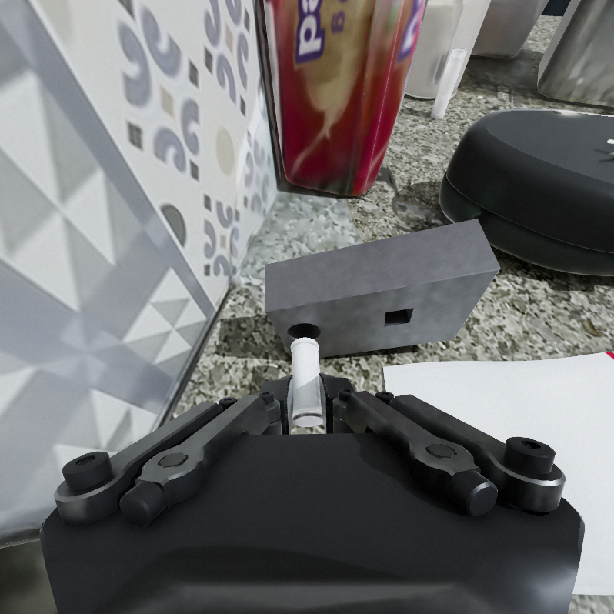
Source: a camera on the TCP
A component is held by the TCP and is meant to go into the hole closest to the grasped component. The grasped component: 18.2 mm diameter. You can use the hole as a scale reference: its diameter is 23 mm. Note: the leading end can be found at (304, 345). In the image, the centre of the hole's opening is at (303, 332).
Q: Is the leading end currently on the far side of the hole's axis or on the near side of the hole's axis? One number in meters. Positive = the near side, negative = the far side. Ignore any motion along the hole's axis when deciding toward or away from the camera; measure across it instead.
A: -0.0004
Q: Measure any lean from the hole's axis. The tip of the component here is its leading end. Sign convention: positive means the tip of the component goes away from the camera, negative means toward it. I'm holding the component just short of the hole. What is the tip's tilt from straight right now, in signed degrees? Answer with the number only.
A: 10
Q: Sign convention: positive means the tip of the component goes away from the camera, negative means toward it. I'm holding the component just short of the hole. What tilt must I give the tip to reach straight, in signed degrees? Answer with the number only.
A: -10
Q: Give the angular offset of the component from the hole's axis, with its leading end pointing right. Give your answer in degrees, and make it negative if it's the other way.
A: 0
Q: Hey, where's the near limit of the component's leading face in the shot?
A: (303, 336)
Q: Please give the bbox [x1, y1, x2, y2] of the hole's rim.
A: [286, 323, 320, 341]
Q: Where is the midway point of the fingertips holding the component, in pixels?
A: (306, 377)
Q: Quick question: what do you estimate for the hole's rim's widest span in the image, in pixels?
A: 34 px
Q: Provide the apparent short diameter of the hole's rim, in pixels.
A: 18 px
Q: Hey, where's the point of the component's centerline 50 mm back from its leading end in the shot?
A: (308, 416)
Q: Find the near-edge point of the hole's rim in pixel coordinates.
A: (303, 323)
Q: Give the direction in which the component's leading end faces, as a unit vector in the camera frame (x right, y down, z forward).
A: [-0.04, -0.84, 0.54]
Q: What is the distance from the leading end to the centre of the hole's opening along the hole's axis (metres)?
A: 0.0098 m
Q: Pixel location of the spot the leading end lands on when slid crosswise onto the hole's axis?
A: (304, 345)
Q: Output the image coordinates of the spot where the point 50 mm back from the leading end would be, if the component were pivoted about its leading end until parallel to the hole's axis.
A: (308, 420)
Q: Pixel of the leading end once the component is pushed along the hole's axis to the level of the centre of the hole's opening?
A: (303, 333)
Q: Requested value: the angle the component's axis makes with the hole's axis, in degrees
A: 10°
